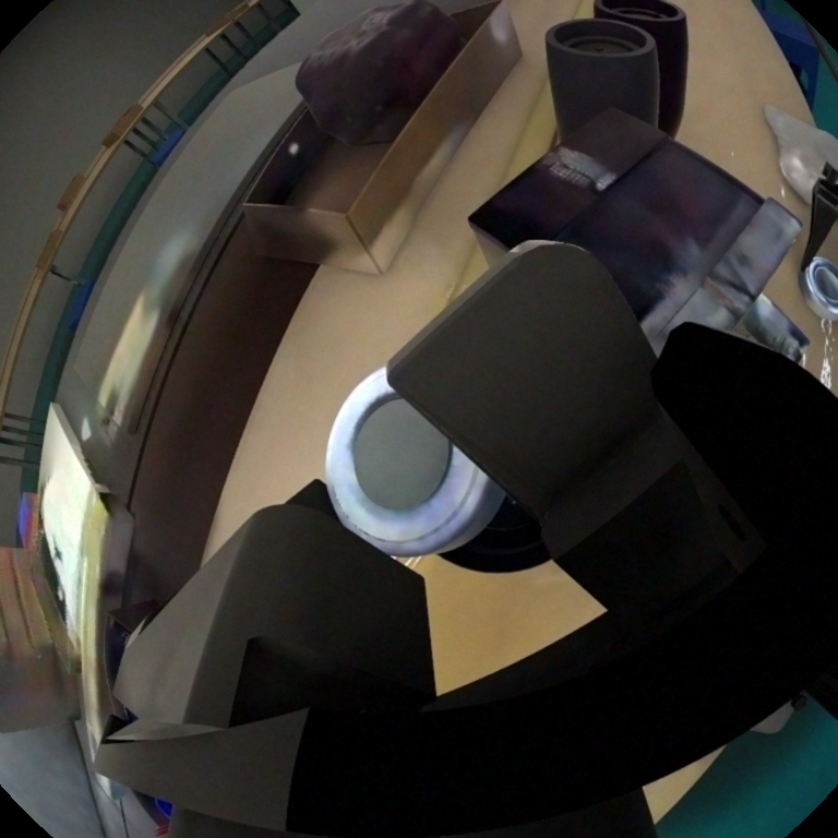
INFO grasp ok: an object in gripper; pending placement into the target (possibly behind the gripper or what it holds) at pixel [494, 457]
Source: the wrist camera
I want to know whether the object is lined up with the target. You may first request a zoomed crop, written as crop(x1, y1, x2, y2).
crop(240, 190, 720, 670)
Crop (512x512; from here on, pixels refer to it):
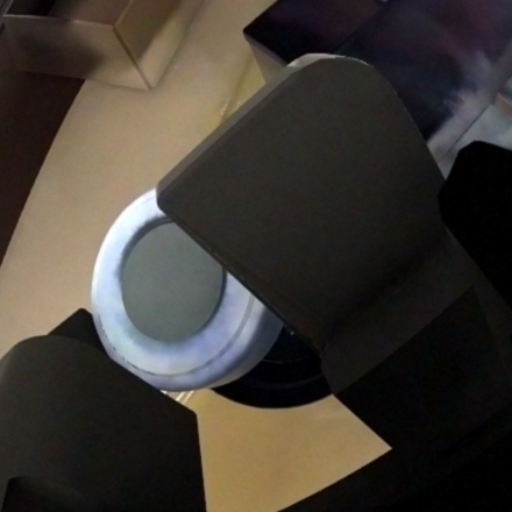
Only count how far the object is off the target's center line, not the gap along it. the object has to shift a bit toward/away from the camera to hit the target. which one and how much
toward, 20.6 mm
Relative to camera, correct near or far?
Near
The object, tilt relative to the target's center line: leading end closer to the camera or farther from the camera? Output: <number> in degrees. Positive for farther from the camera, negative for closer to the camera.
-9
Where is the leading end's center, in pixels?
(194, 288)
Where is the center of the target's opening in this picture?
(271, 285)
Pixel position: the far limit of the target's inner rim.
(181, 256)
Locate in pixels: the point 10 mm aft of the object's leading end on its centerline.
(176, 283)
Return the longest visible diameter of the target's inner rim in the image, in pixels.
205
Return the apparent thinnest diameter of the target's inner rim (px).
197
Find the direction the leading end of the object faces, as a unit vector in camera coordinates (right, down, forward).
[0.51, 0.23, 0.83]
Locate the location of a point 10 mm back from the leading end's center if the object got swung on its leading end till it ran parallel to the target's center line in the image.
(181, 285)
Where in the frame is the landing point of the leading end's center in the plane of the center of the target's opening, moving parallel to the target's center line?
(201, 290)
